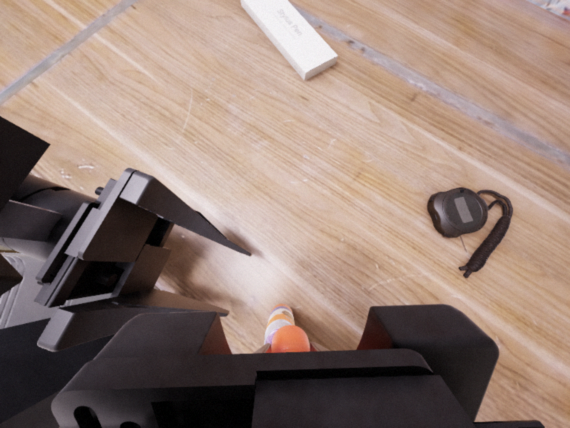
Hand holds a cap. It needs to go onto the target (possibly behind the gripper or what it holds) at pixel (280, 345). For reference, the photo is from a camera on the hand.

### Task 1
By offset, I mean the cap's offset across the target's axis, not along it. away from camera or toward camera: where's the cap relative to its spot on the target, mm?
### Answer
toward camera, 2.6 mm
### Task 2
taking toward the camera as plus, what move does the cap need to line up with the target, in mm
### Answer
-2.6 mm
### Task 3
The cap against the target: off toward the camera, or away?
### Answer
toward the camera
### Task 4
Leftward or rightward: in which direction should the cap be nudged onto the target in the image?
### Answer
Leftward
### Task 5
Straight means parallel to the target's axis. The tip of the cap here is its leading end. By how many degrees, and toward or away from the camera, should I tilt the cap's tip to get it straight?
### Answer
13 degrees, away from the camera.
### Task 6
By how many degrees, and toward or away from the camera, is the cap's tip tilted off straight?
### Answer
13 degrees, toward the camera.
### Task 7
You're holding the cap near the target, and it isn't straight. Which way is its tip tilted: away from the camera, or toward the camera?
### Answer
toward
